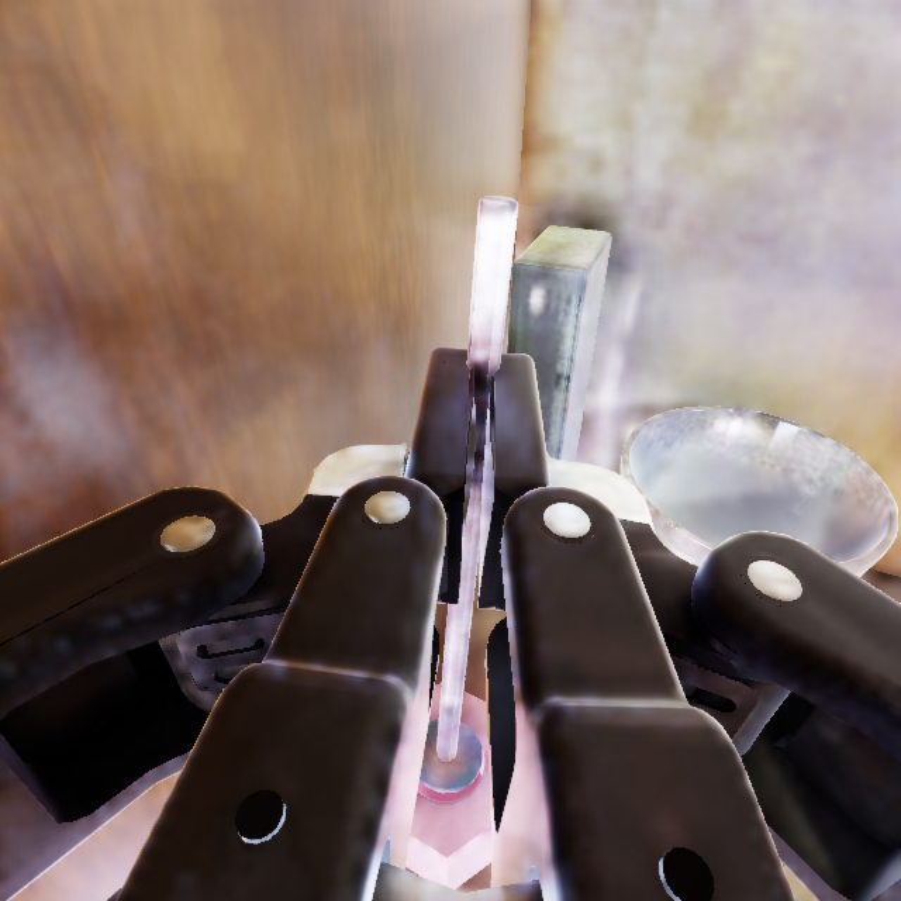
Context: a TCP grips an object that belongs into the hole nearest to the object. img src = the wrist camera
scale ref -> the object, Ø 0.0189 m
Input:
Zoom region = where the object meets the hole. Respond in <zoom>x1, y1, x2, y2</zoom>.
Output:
<zoom>250, 510, 580, 840</zoom>
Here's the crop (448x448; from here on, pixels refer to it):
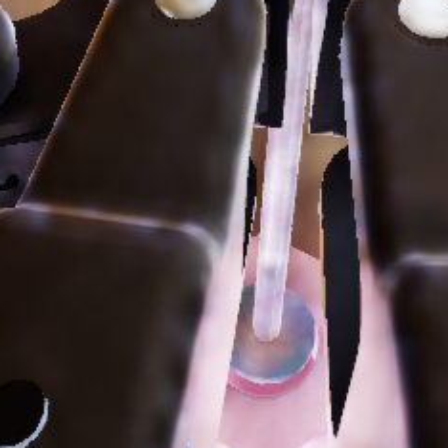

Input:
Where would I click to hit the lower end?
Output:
(265, 333)

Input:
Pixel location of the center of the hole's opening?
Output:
(264, 337)

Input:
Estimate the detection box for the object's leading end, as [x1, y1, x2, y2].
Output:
[216, 287, 314, 385]

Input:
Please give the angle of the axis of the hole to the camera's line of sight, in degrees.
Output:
24°

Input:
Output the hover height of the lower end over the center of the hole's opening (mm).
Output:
2.1 mm

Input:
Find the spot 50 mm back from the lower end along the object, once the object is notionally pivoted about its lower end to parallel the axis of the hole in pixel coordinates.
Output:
(262, 183)

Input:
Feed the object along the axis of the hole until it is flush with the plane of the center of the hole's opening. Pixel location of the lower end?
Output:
(266, 338)

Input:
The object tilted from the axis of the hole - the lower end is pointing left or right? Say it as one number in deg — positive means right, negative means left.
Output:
-4

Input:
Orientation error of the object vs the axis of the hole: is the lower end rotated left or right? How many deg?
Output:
left, 4°

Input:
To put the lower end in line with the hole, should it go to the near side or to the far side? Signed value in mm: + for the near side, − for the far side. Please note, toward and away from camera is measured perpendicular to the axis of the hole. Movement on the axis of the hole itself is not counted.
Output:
-0.1

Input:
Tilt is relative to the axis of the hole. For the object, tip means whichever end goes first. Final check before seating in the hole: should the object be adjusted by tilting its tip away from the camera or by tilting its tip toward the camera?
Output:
It should be adjusted by tilting its tip 4° away from the camera.
